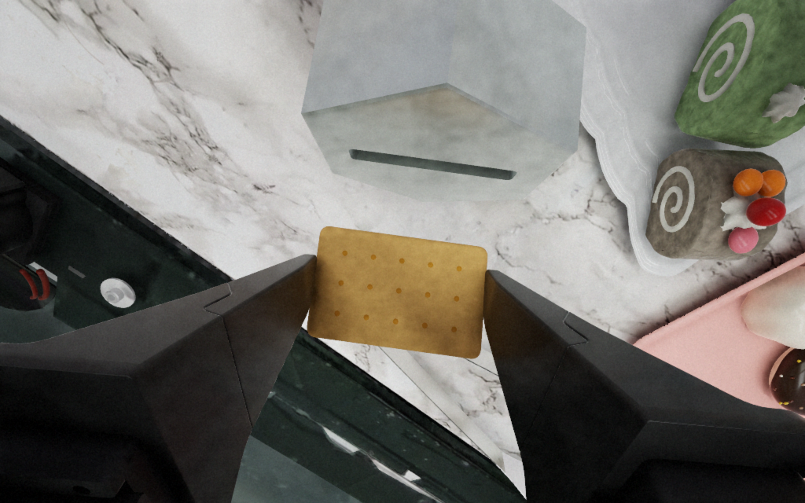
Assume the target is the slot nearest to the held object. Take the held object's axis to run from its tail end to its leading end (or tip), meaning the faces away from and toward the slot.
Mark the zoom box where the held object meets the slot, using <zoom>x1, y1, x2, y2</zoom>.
<zoom>230, 50, 560, 380</zoom>
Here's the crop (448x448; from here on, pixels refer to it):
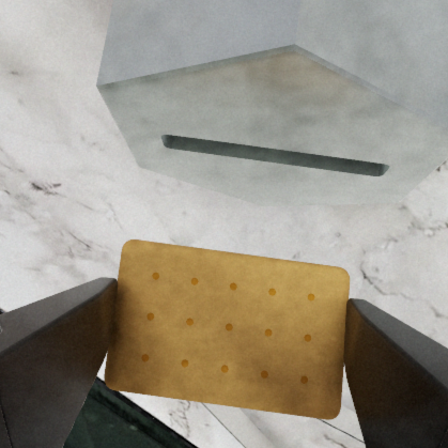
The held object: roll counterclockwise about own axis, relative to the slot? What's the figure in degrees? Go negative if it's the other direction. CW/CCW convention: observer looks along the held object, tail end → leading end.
-1
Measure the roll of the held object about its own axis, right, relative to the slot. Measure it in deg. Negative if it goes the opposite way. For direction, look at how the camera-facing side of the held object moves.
1
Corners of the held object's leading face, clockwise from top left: (124, 236), (350, 267), (343, 271), (130, 242)
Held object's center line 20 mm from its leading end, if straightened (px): (225, 332)
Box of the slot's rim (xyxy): [159, 133, 391, 177]
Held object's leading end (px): (236, 254)
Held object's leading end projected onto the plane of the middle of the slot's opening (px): (251, 153)
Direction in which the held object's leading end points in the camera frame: [0.13, -0.98, 0.13]
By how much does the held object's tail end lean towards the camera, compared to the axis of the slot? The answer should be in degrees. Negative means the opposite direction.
-1
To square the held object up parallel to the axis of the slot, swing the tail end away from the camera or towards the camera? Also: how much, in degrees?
1 deg towards
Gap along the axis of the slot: 27.4 mm
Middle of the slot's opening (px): (273, 156)
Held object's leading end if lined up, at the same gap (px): (259, 257)
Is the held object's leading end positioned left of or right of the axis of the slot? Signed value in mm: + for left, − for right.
5.8
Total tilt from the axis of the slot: 1 deg
